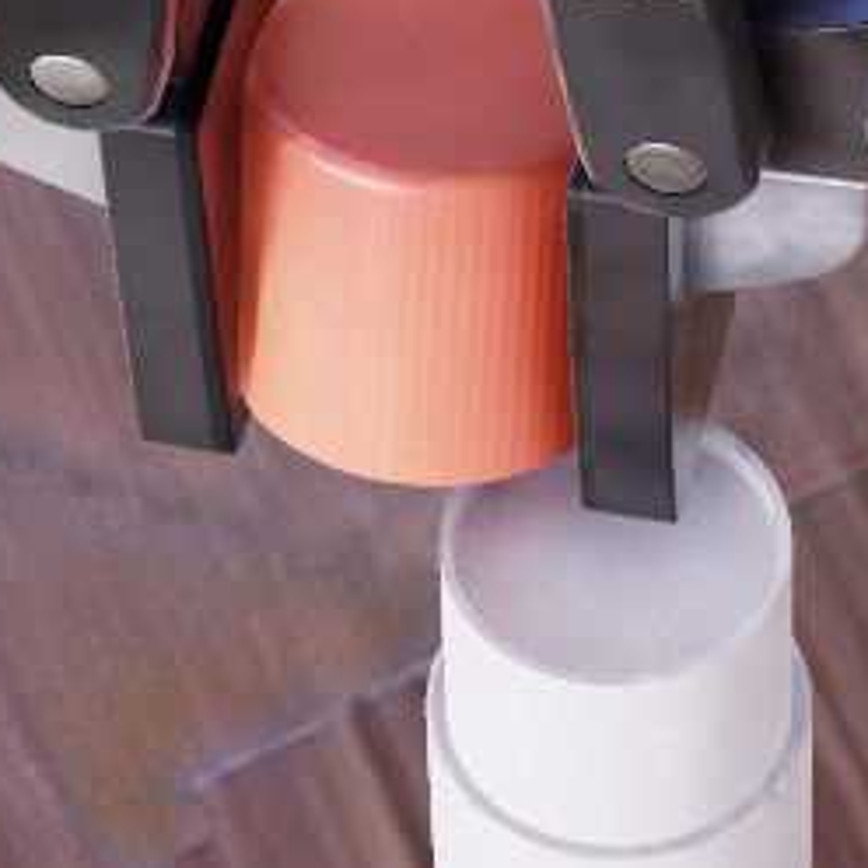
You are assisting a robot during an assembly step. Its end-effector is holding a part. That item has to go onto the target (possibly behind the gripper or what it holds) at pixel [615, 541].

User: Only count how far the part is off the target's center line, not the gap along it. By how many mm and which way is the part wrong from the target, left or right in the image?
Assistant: 12.2 mm left

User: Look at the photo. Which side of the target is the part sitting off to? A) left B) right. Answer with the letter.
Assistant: A

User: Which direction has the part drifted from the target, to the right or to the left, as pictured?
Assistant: It has drifted to the left.

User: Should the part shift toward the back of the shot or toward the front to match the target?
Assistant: Toward the front

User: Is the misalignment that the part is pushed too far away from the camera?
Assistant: Yes

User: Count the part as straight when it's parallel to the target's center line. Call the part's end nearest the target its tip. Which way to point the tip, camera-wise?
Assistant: Away from the camera.

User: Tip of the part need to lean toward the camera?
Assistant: No

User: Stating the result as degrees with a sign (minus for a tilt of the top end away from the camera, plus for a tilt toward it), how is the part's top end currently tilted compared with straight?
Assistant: -15°

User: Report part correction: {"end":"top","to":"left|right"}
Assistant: {"end":"top","to":"left"}

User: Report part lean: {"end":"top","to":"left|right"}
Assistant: {"end":"top","to":"right"}
